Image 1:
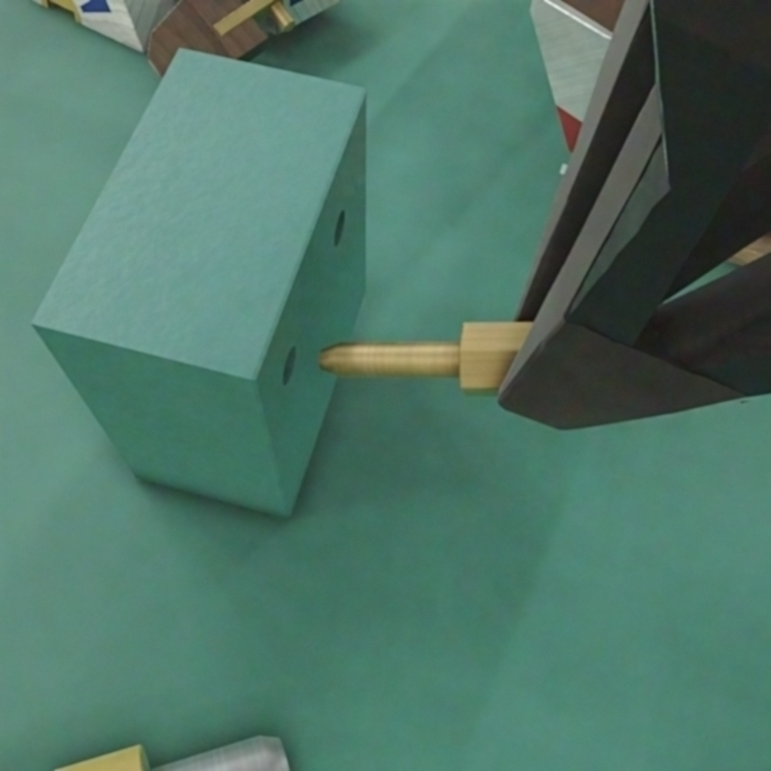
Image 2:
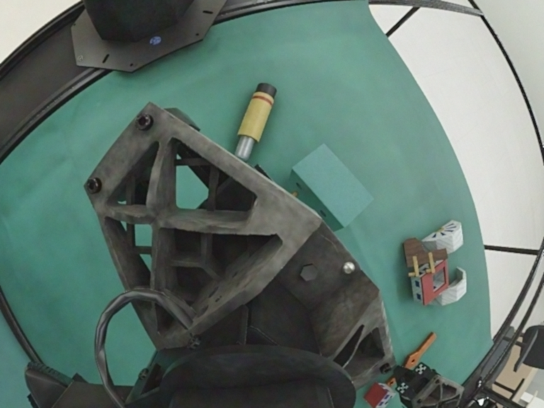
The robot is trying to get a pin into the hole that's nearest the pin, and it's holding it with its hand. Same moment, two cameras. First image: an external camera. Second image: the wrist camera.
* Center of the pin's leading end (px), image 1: [321, 359]
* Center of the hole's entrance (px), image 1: [289, 365]
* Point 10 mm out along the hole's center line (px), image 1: [346, 379]
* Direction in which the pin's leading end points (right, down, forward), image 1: [-0.97, -0.01, 0.24]
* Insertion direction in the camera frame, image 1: [-0.97, -0.24, 0.10]
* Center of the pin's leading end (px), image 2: [296, 192]
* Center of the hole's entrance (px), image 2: [298, 186]
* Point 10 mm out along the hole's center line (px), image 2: [289, 193]
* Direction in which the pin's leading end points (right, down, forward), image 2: [0.64, -0.64, 0.42]
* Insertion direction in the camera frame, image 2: [0.77, -0.62, 0.17]
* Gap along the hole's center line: 4.9 mm
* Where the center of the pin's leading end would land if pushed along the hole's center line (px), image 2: [301, 188]
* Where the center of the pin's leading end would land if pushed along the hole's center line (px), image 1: [294, 352]
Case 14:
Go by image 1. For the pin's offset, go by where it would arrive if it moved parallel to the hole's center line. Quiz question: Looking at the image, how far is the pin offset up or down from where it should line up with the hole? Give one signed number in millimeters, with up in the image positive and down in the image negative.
+2.3 mm
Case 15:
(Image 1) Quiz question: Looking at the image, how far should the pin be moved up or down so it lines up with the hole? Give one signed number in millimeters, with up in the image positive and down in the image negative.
-2.3 mm
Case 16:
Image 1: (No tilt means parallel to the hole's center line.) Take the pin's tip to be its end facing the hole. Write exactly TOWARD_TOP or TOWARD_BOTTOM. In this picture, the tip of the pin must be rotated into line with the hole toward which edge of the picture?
TOWARD_TOP
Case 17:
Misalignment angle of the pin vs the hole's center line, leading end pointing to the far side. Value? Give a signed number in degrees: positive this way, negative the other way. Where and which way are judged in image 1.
9
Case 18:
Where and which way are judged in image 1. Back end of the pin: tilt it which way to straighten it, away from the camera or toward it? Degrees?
Away from the camera, 9°
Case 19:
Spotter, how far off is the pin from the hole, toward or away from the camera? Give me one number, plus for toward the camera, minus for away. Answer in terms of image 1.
-1.6 mm
